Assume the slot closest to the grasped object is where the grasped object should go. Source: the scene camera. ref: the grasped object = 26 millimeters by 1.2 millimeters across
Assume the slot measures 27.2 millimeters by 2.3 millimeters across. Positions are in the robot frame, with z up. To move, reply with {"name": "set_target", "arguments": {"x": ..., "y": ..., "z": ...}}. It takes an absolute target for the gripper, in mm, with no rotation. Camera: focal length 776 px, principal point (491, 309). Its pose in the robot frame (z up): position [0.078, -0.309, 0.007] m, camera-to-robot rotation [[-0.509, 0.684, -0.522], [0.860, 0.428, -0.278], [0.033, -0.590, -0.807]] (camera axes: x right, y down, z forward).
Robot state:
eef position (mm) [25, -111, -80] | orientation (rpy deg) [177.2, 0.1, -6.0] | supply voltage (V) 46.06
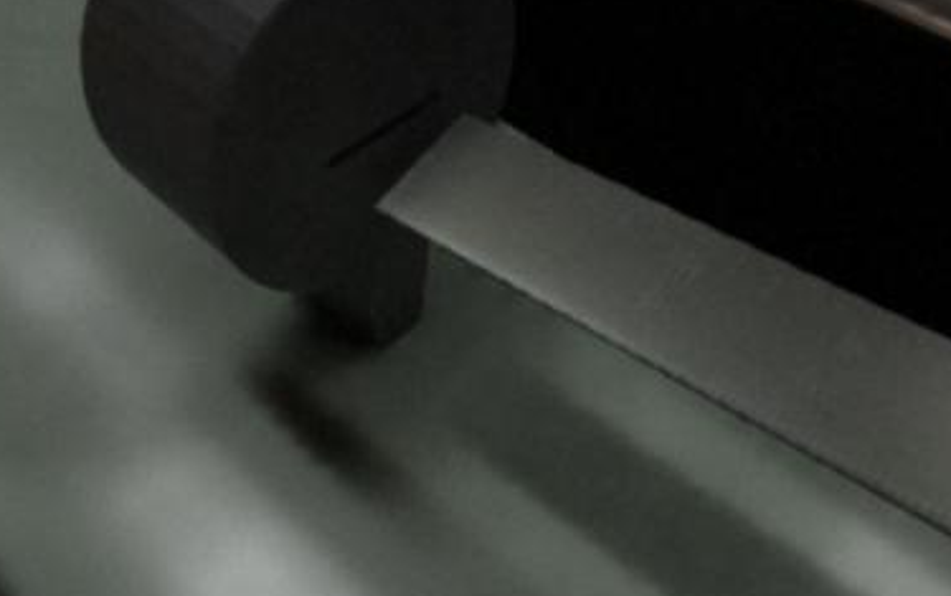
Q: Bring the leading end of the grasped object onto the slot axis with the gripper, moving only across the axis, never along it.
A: {"name": "set_target", "arguments": {"x": 25, "y": -111, "z": -78}}
